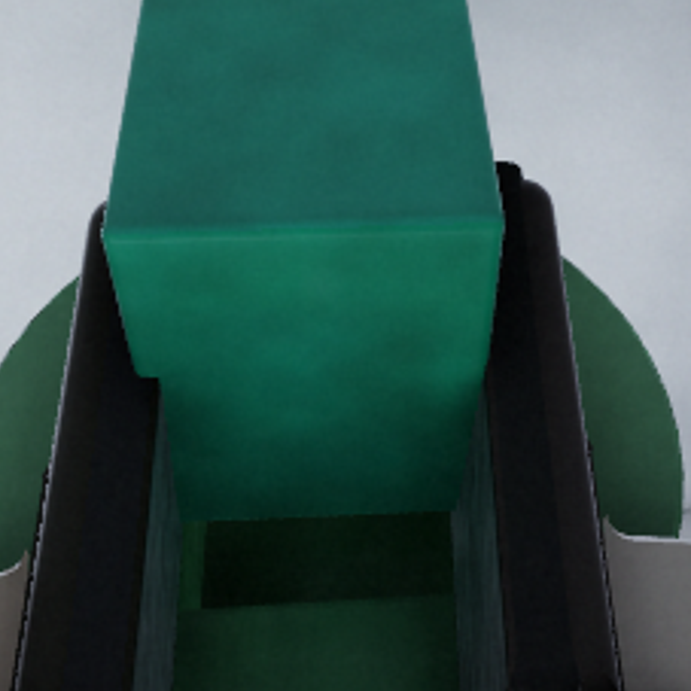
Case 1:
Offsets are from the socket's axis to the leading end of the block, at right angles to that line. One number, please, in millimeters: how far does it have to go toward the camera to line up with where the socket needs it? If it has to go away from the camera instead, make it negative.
+0.8 mm
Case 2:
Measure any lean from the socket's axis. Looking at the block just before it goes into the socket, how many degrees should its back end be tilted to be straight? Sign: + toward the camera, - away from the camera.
-2°
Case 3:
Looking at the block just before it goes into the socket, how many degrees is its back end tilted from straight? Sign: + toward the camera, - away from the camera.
+2°
